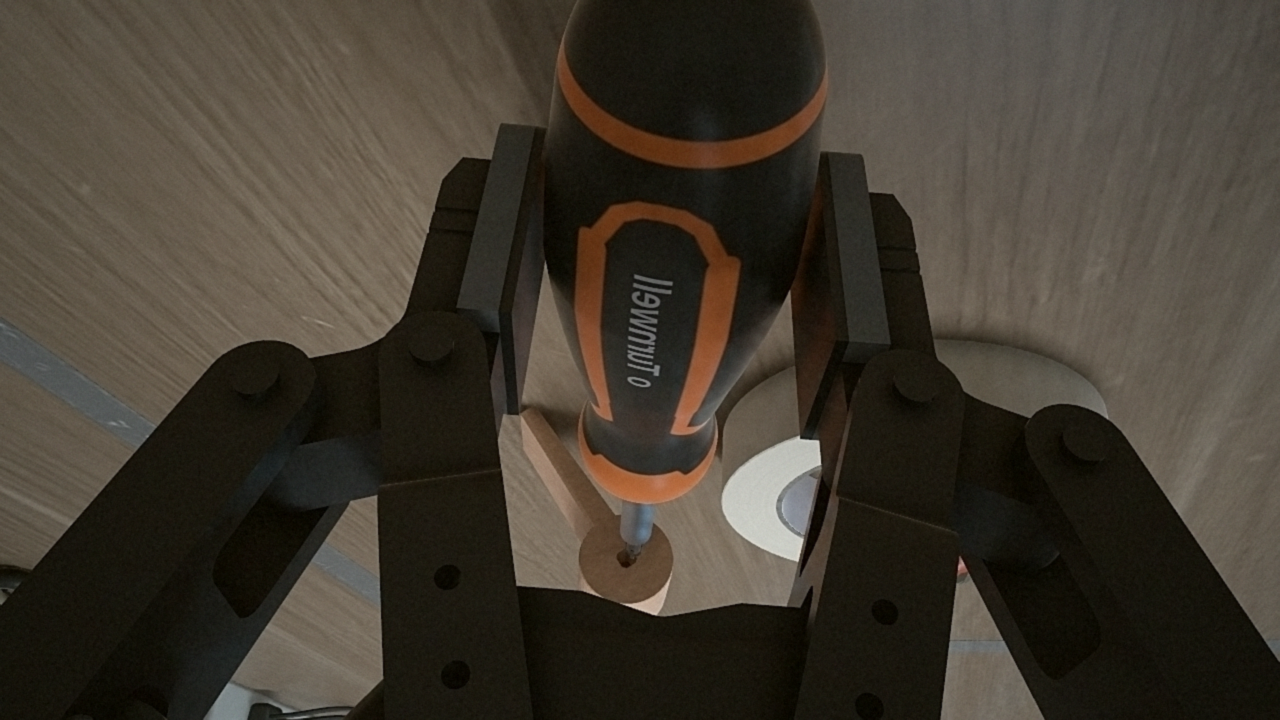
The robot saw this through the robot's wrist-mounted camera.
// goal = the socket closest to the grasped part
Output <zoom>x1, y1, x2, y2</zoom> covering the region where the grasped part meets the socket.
<zoom>590, 510, 690, 610</zoom>
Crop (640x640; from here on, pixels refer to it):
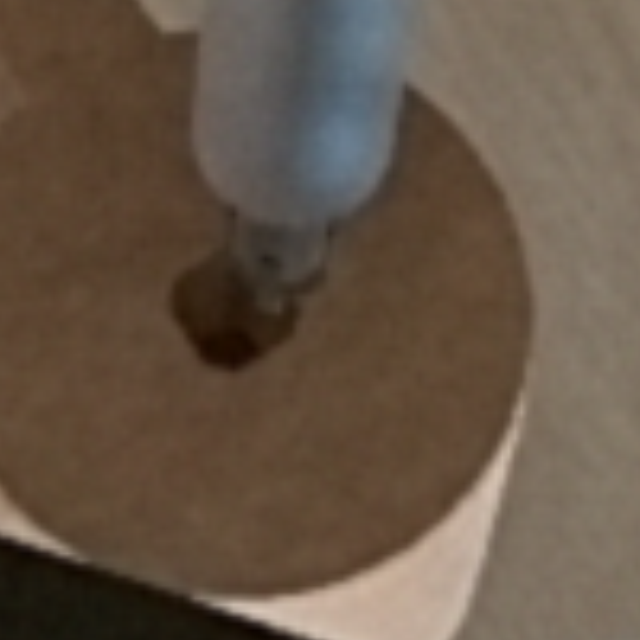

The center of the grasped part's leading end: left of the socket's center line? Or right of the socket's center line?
right

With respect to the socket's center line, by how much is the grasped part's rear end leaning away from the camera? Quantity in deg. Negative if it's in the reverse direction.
-1.1

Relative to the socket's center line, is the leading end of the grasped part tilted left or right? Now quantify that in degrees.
right, 0.7°

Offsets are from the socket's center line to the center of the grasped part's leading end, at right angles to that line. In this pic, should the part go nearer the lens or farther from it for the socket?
Farther

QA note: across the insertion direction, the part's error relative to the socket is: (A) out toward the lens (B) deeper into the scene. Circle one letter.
A

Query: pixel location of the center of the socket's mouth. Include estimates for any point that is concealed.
(233, 306)

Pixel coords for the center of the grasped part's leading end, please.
(273, 292)

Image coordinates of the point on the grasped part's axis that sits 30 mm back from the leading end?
(305, 37)

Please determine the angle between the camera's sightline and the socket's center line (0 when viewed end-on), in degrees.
20.5°

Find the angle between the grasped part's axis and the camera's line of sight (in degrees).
19.6°

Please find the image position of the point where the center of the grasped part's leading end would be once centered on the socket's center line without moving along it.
(241, 252)

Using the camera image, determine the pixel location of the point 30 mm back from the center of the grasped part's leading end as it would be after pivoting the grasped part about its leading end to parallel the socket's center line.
(316, 25)

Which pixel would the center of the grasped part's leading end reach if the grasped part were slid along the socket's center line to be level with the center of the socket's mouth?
(264, 346)
